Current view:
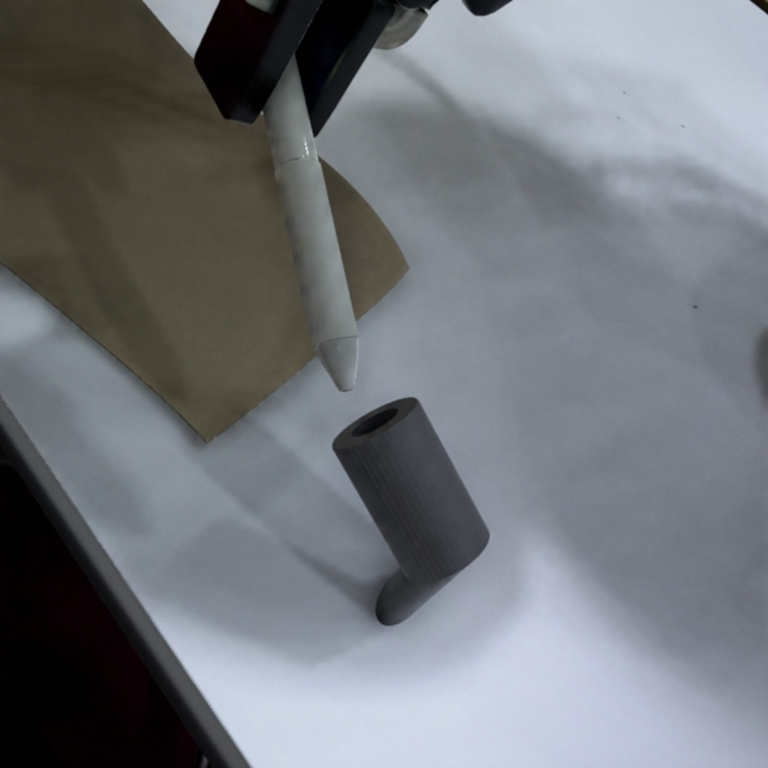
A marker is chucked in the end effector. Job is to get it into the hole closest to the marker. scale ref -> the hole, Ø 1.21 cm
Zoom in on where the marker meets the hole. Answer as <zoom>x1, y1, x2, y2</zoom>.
<zoom>190, 220, 450, 480</zoom>
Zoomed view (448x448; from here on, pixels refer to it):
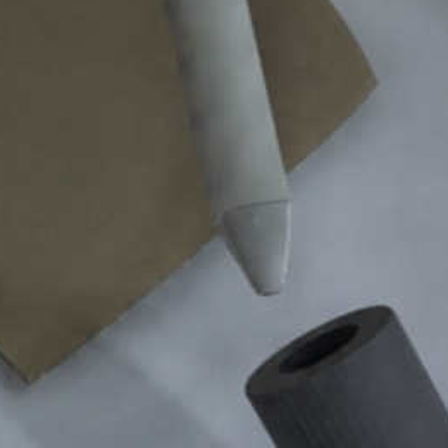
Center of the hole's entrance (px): (318, 348)
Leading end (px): (269, 294)
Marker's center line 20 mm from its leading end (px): (236, 144)
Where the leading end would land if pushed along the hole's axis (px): (305, 358)

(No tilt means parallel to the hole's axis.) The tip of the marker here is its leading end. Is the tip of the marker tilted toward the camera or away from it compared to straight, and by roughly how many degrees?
Toward the camera, 17°

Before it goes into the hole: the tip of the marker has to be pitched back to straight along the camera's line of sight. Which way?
Away from the lens

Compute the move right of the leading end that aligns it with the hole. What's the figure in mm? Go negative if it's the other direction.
2.0

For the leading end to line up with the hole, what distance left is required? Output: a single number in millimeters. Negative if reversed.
-2.0

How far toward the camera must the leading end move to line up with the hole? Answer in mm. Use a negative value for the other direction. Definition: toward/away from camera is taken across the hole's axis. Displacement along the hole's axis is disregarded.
-1.2

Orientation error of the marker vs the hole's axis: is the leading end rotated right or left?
Left

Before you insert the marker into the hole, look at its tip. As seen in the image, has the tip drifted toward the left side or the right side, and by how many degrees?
The left side, 17 degrees
